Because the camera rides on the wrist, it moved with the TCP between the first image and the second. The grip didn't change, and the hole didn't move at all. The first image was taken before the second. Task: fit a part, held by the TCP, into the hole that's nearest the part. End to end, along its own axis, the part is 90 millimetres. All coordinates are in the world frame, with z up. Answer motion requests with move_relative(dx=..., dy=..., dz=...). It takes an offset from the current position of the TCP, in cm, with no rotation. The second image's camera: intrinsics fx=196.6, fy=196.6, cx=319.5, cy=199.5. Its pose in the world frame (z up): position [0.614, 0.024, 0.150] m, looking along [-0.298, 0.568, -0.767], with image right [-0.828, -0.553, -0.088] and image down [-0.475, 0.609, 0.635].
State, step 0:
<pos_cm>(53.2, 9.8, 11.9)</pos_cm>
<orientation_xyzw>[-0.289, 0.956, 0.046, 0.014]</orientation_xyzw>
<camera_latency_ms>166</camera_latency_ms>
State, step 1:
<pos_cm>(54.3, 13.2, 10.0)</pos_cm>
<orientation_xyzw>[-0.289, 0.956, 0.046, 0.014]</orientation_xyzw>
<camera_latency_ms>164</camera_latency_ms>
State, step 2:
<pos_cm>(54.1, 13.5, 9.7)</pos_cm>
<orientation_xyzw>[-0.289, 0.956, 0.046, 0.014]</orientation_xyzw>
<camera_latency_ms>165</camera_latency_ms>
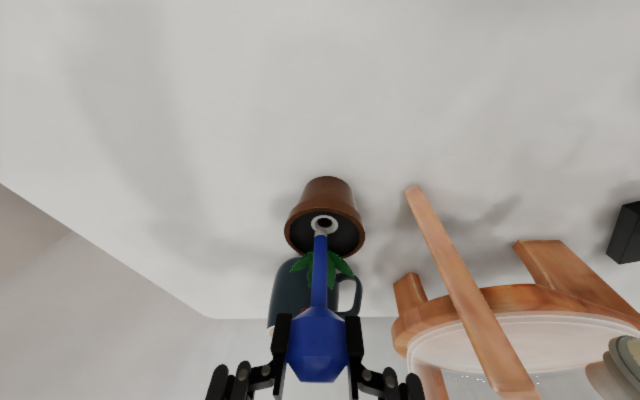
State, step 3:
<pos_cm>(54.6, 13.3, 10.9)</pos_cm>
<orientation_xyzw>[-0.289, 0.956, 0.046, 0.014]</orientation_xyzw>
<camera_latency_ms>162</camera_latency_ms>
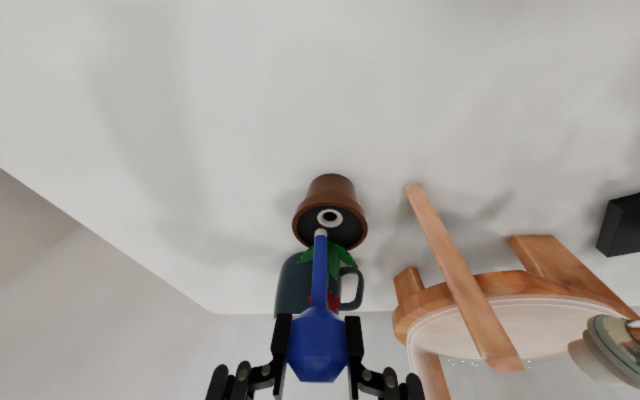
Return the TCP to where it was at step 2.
move_relative(dx=-0.5, dy=0.2, dz=-1.2)
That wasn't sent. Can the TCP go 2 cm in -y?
move_relative(dx=0.0, dy=-2.0, dz=0.0)
